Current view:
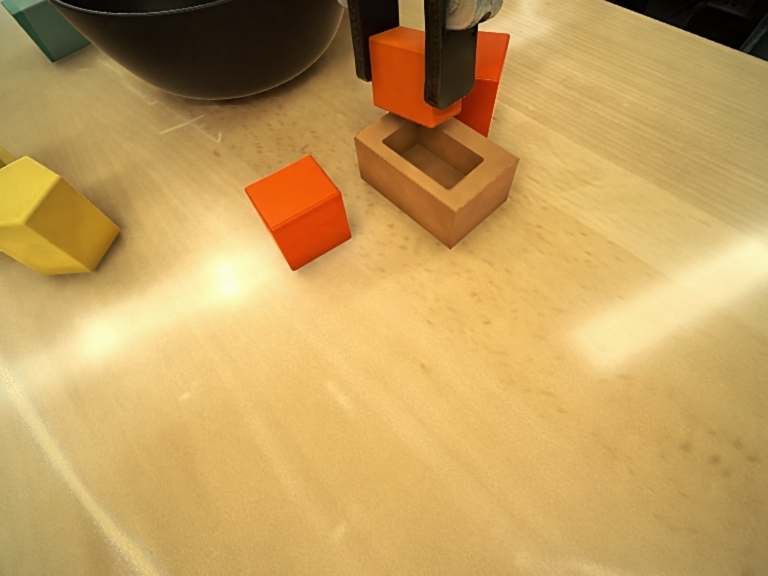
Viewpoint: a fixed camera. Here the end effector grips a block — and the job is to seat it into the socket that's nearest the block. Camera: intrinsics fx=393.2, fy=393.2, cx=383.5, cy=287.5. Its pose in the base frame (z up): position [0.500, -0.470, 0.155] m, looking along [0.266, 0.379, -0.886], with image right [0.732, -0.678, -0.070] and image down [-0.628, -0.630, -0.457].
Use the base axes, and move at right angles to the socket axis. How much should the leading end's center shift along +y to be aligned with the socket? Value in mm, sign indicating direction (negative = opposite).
-17.1
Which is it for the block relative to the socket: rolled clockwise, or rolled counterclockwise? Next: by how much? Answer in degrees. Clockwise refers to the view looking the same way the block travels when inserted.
Clockwise, 0.3°
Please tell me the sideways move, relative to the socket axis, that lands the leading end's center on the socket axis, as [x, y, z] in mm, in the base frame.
[-7.2, -17.1, 0.0]
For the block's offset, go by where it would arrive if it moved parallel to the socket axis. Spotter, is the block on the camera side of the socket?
No
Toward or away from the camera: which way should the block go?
Toward the camera
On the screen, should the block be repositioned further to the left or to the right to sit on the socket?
It should be repositioned further to the right.
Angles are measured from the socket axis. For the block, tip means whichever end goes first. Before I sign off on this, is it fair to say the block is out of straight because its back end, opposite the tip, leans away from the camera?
Yes
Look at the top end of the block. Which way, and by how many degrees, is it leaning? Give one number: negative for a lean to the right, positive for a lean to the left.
+2.5°
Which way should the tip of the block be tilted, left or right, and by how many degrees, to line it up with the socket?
Left, 2.5 degrees
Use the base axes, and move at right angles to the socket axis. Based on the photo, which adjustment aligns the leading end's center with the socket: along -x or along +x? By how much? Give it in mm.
-x, 7.2 mm
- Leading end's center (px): (416, 109)
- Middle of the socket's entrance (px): (432, 150)
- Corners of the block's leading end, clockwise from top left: (372, 106), (403, 92), (463, 113), (431, 130)
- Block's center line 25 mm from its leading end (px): (413, 46)
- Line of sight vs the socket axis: 46.4°
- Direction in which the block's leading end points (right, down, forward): [0.10, 0.67, 0.74]
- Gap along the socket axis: 7.6 mm
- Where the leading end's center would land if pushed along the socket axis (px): (416, 123)
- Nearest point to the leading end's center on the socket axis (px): (432, 136)
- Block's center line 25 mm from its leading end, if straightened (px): (416, 54)
